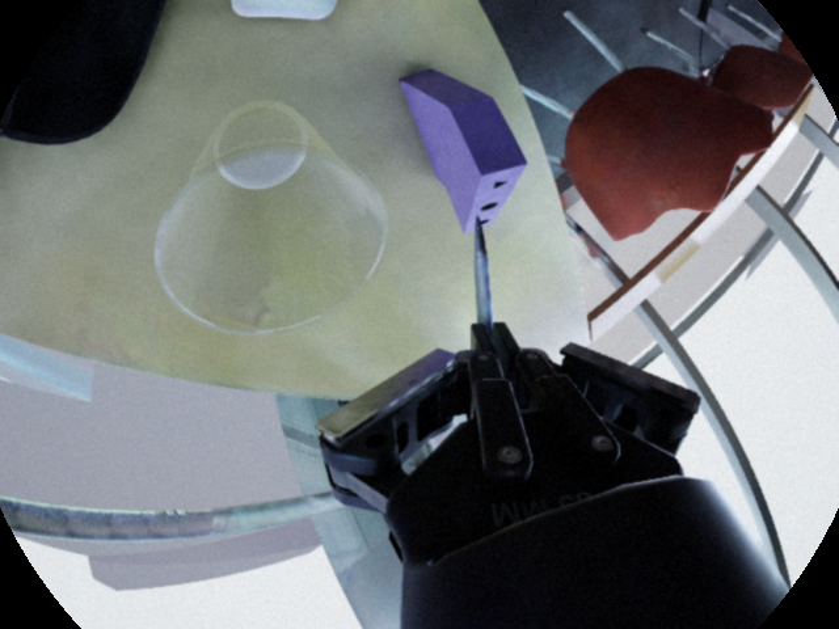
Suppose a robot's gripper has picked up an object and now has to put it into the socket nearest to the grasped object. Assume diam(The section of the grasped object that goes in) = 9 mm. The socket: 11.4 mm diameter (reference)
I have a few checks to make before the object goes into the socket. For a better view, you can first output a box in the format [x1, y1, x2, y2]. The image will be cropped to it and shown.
[400, 150, 540, 290]
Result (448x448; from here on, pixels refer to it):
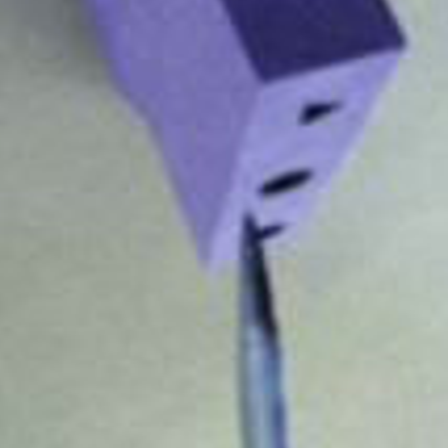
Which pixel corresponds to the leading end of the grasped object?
(247, 209)
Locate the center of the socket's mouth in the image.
(285, 183)
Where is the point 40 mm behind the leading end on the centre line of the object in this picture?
(263, 404)
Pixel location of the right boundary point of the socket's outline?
(312, 172)
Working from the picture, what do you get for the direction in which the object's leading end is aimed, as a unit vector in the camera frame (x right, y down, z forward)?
[-0.01, -0.98, 0.21]
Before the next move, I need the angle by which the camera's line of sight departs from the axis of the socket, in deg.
75°
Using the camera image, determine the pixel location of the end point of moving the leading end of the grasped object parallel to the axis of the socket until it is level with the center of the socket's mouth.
(241, 196)
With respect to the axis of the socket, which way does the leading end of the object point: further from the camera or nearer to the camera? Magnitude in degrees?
Further, 17°
